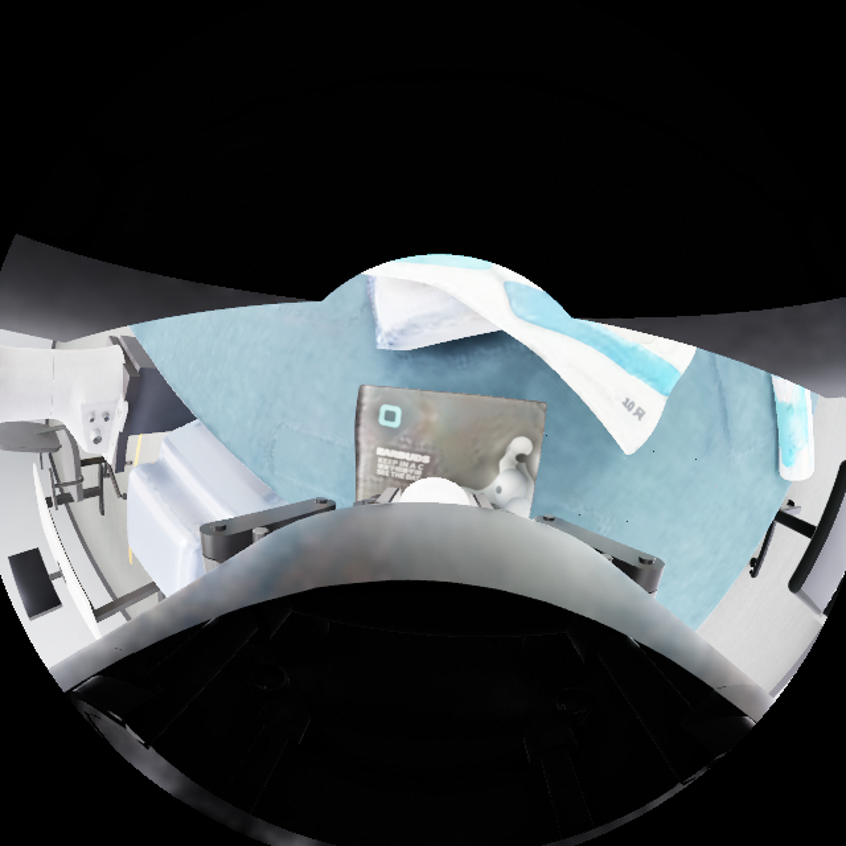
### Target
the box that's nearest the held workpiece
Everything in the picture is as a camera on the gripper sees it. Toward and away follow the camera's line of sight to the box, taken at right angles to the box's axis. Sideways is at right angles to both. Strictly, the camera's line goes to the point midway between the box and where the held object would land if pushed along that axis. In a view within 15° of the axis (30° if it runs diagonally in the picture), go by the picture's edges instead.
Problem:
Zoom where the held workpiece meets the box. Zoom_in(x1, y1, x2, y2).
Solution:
zoom_in(300, 320, 650, 670)
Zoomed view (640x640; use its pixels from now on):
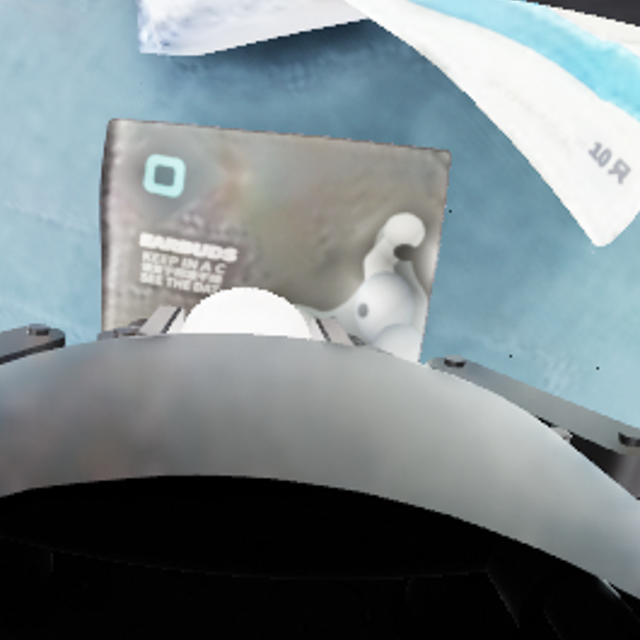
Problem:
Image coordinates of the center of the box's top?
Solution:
[253, 293]
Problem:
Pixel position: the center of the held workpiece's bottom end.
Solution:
[245, 347]
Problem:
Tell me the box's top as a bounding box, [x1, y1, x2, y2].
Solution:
[87, 114, 453, 458]
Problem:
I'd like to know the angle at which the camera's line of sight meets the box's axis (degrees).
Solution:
17
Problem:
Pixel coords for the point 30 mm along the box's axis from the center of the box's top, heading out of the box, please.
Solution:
[234, 321]
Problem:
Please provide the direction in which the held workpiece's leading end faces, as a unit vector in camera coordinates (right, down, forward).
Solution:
[0.07, -0.24, 0.97]
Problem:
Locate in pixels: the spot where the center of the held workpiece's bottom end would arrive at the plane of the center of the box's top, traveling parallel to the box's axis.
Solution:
[251, 336]
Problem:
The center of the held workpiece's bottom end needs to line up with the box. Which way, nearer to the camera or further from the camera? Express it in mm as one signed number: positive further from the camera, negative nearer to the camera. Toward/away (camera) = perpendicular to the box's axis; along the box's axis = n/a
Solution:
-13
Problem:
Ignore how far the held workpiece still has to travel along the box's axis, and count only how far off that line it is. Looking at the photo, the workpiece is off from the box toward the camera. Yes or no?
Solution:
No
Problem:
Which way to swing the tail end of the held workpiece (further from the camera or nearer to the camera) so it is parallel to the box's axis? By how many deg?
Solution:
5° nearer
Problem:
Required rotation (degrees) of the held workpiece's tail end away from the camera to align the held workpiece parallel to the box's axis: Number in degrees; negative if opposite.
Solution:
-5
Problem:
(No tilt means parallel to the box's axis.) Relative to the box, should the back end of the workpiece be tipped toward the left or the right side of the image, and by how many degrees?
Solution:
Toward the left side, 13 degrees
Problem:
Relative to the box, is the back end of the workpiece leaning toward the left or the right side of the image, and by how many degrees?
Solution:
Toward the right side, 13 degrees
